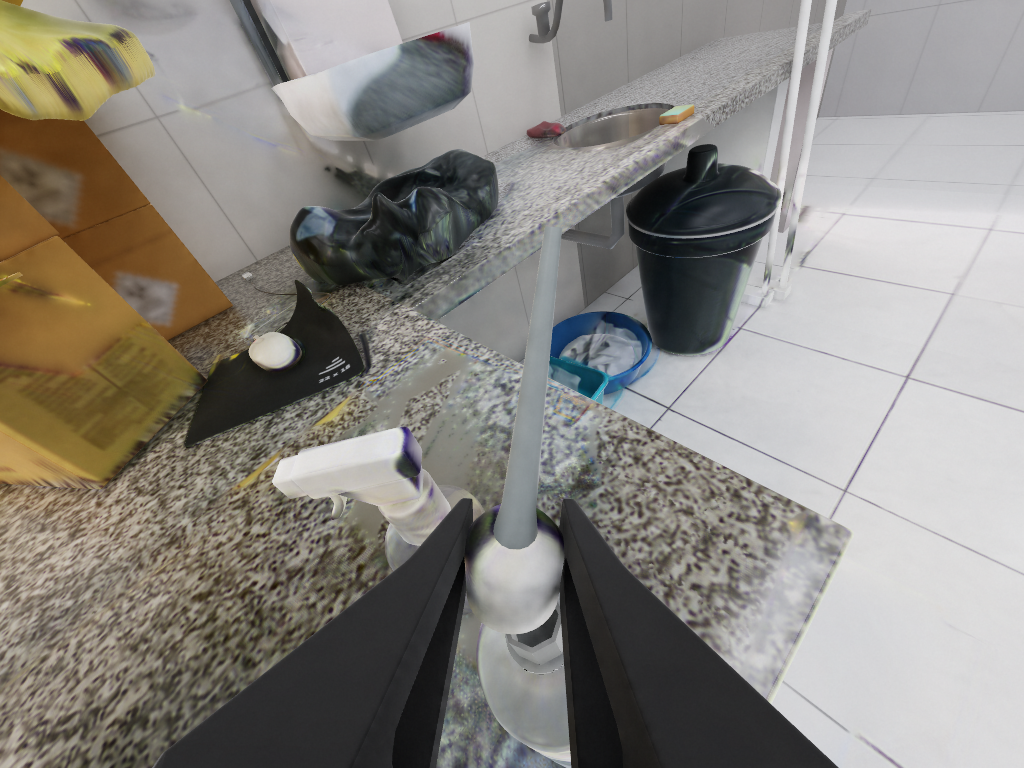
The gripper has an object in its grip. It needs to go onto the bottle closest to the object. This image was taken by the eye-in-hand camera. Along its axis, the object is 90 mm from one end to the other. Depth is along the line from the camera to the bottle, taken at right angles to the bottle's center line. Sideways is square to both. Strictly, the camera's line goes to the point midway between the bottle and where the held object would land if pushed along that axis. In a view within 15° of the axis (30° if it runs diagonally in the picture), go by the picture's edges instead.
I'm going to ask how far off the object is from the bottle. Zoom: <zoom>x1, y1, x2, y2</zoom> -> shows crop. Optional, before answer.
<zoom>270, 360, 630, 720</zoom>
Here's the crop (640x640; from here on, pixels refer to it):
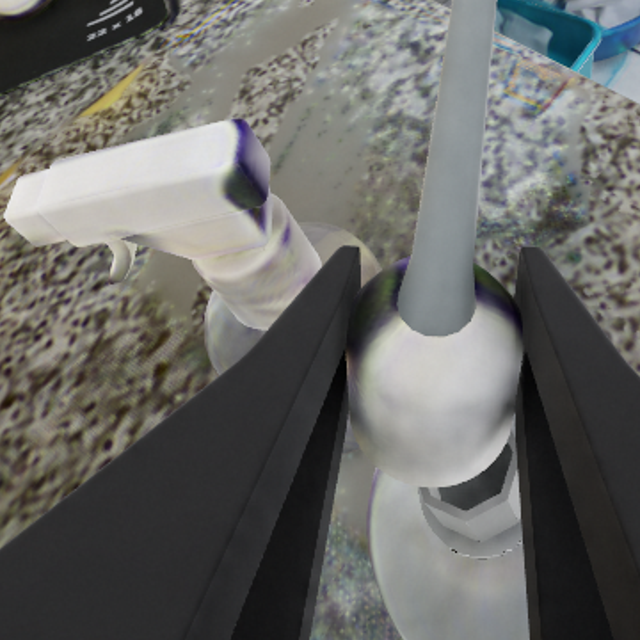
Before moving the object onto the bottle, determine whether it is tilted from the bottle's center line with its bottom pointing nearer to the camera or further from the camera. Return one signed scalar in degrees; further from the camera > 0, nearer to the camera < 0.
-2
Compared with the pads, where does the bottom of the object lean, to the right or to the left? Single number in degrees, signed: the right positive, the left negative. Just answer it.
0
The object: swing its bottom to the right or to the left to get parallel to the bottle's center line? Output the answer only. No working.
Right
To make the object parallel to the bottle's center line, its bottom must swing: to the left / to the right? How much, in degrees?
Right, 18 degrees
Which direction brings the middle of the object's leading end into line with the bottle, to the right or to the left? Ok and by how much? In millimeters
Right, 0.4 mm
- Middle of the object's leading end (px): [431, 401]
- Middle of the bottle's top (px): [464, 454]
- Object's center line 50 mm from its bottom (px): [445, 151]
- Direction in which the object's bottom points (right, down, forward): [-0.03, 0.85, 0.53]
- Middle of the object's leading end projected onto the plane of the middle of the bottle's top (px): [463, 456]
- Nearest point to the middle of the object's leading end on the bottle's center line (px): [432, 399]
